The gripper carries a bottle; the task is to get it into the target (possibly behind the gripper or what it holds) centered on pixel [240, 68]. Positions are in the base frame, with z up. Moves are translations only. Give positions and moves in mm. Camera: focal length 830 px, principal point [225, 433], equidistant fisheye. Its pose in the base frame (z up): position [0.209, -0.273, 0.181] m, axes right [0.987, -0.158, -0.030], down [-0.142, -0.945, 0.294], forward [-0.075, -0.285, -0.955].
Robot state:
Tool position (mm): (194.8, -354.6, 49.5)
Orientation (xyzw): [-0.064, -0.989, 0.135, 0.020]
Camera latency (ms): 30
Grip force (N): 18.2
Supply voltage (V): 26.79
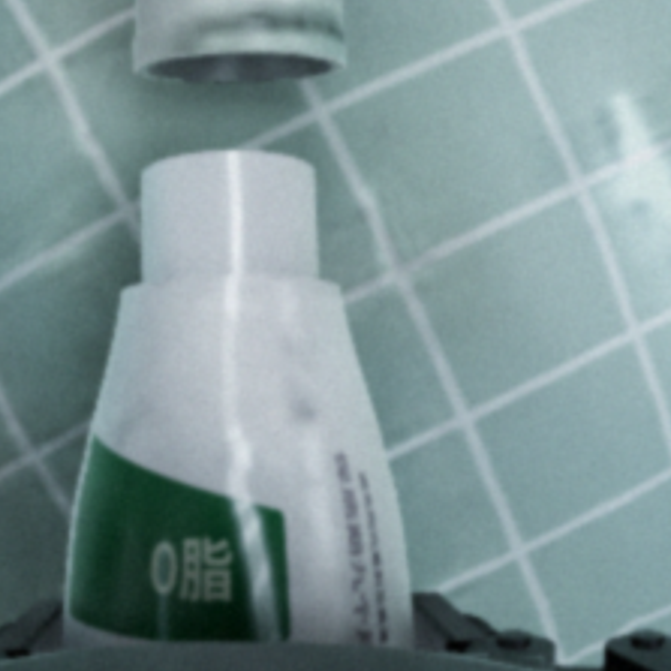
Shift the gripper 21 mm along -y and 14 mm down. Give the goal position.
(194.8, -375.6, 35.5)
